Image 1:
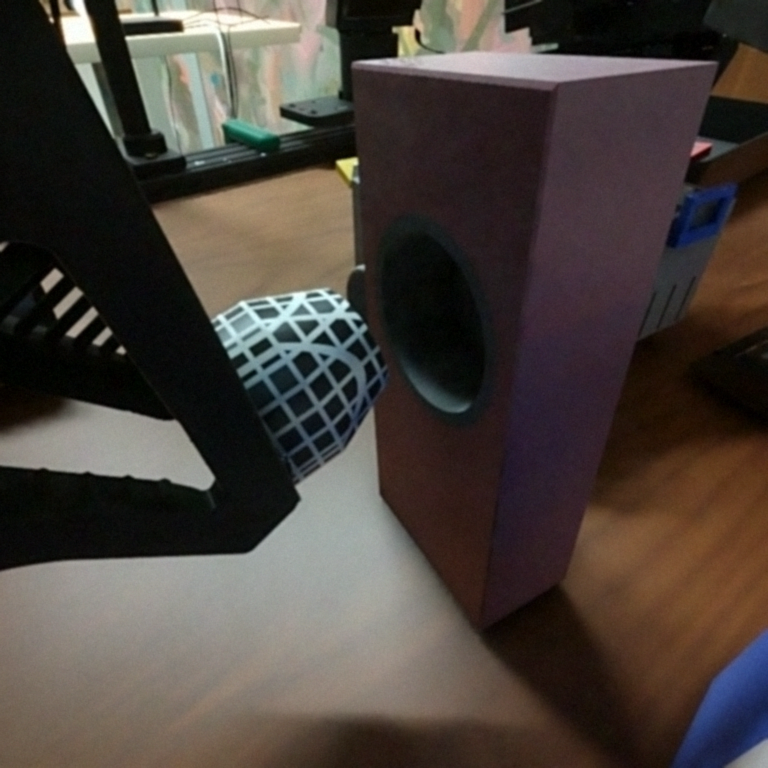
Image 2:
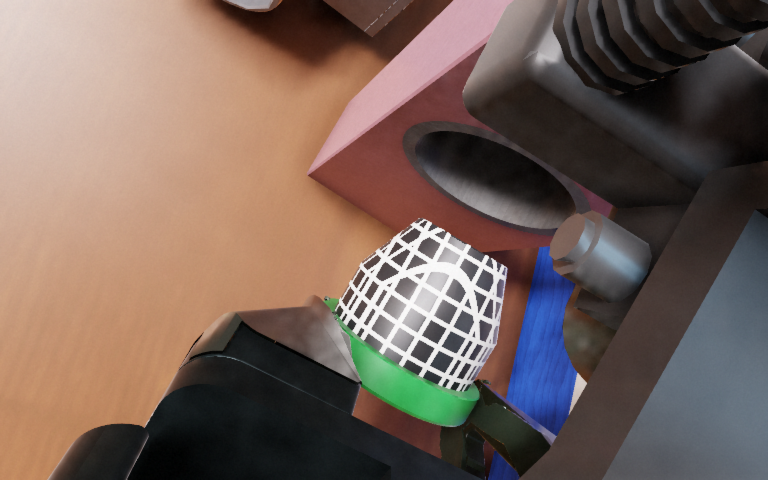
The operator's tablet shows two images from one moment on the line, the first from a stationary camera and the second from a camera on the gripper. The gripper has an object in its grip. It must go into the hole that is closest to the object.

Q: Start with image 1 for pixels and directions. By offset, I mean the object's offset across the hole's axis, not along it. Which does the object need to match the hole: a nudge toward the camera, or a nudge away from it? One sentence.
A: It needs a nudge away from the camera.
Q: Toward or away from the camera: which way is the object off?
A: Toward the camera
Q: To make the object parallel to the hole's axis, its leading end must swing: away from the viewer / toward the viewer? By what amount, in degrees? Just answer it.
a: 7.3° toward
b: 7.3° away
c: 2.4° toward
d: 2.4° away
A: b
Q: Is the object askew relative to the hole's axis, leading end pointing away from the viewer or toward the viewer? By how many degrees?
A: 7.3° toward
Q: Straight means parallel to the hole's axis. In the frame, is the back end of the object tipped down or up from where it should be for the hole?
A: down
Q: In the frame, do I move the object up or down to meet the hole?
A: down
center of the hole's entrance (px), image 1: [426, 325]
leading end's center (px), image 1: [356, 336]
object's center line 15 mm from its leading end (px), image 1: [300, 373]
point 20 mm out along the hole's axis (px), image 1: [351, 349]
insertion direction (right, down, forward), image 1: [0.87, -0.32, 0.37]
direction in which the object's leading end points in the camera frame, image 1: [0.80, -0.56, 0.22]
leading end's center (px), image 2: [463, 242]
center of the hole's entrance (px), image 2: [491, 183]
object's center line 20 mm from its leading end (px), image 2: [422, 311]
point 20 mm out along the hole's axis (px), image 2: [458, 250]
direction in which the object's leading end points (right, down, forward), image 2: [0.51, -0.86, -0.06]
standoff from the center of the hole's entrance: 18.2 mm
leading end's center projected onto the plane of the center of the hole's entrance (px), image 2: [494, 180]
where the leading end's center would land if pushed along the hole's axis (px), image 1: [424, 314]
